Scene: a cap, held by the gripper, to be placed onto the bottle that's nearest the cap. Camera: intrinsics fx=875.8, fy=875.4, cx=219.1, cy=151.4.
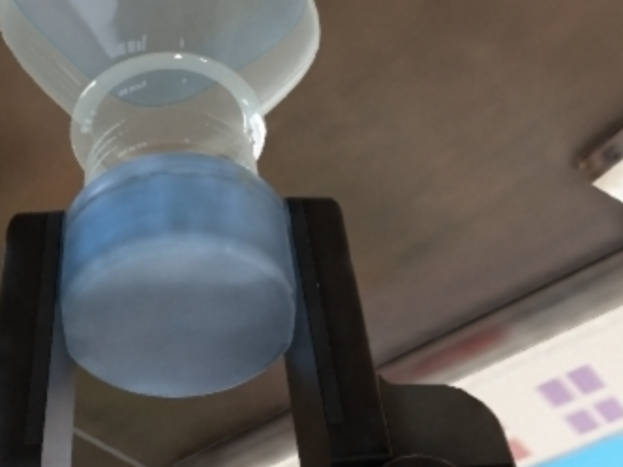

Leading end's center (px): (177, 237)
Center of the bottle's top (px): (172, 203)
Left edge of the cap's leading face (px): (63, 243)
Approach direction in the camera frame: [-0.08, -0.66, 0.75]
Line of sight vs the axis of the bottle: 45°
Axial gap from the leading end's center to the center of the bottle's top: 12.7 mm
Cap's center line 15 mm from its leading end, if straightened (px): (182, 326)
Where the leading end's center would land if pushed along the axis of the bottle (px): (173, 174)
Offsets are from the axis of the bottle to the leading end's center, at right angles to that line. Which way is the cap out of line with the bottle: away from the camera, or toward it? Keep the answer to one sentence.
It is out of line toward the camera.
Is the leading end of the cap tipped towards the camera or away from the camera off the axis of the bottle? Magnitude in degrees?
Away, 3°
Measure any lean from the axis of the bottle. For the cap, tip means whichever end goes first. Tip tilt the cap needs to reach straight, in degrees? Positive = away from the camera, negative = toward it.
-3°
